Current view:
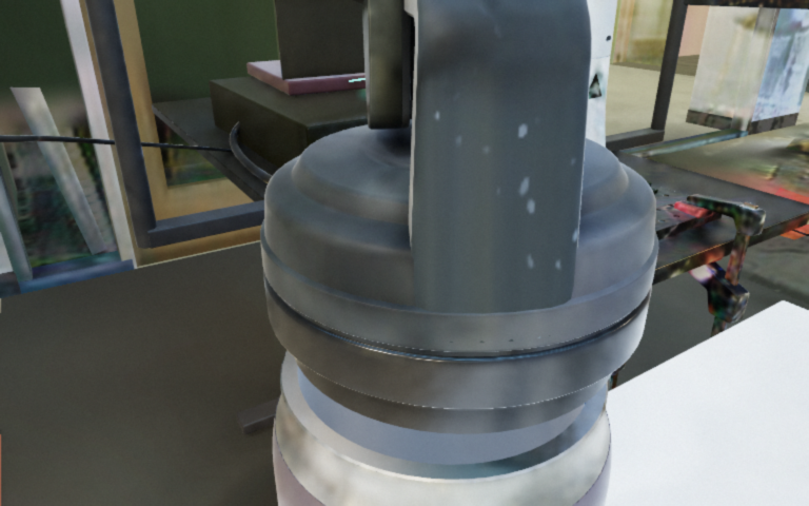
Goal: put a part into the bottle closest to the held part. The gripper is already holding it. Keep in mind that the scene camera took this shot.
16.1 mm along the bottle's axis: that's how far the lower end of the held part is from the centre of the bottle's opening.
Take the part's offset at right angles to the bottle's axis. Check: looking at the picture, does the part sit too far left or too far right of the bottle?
Too far right
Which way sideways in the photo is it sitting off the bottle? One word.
right
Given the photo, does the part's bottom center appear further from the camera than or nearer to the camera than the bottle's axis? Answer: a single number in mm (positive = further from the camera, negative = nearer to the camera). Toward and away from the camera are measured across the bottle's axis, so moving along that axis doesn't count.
-9.6
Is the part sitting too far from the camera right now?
No
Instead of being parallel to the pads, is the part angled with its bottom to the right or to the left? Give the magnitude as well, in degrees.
0 degrees
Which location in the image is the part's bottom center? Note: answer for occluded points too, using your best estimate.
[450, 322]
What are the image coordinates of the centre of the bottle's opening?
[441, 358]
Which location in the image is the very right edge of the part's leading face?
[612, 329]
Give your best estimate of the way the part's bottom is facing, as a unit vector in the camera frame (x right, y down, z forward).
[0.00, 0.91, 0.42]
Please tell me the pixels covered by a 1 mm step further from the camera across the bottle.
2.4
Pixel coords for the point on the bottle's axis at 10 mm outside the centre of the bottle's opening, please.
[442, 323]
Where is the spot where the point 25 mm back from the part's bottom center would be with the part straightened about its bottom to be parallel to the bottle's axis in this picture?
[455, 216]
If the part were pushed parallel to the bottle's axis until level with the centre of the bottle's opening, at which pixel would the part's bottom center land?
[448, 382]
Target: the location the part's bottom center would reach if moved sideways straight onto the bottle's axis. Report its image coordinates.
[443, 300]
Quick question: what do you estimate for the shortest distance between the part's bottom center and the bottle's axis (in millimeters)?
9.8 mm
